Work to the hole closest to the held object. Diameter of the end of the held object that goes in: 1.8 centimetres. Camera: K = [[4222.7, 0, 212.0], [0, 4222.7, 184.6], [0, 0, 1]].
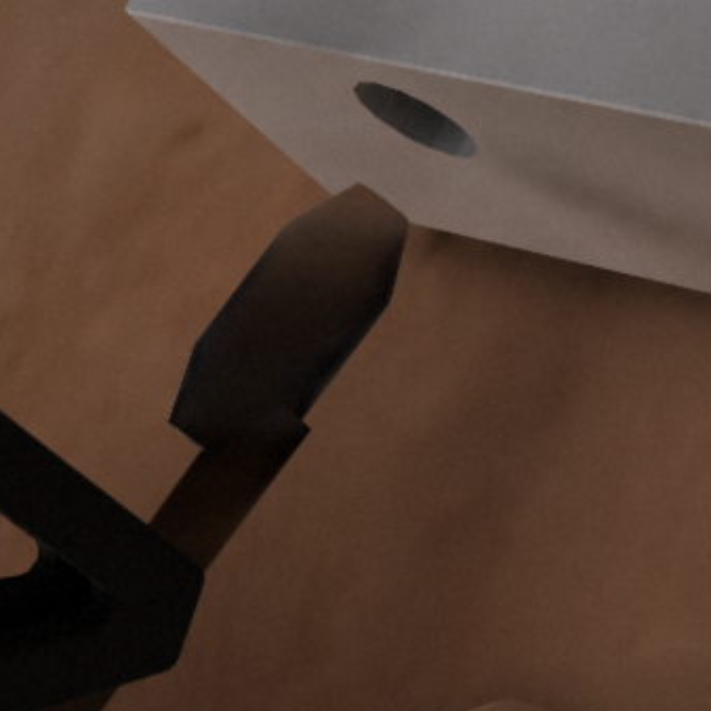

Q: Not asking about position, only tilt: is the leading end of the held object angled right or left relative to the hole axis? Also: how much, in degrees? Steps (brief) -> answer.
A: Leading end at [383, 202]
30 mm back along its center line: [251, 381]
If it were straight, that would be at [277, 392]
The difference has a component of 28.9 px left
At about 7.5 px/mm, that's 28.9 / 7.5 = 3.9 mm
Its rear end leans asin(3.9 / 30) = 7° that way, so its leading end points right
Answer: Right, 7°
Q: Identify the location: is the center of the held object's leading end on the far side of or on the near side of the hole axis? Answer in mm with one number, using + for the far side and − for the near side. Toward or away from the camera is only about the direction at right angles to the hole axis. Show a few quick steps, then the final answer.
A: Leading end at [383, 202], hole at [415, 119]
Gap along the axis ≈ 12.1 mm
Pushed straight in, it lands at [425, 126]
Its miss has a component of 1.0 px to the far side
Scale that way ≈ 2.05 px/mm
Offset = 1.0 / 2.05 = 0.5 mm
Answer: 0.5
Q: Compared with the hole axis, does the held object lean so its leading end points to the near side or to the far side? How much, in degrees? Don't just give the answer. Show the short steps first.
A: If it were straight, the held object would be seen about 75° from end-on
It's seen about 83° from end-on
Its rear end leans 83 - 75 = 8° to the far side, so its leading end points to the near side
Answer: Near side, 8°
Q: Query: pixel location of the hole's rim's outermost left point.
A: [353, 85]
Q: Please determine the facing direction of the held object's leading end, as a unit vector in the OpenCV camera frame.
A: [0.59, -0.80, 0.09]
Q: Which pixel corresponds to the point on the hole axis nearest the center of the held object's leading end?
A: [373, 195]
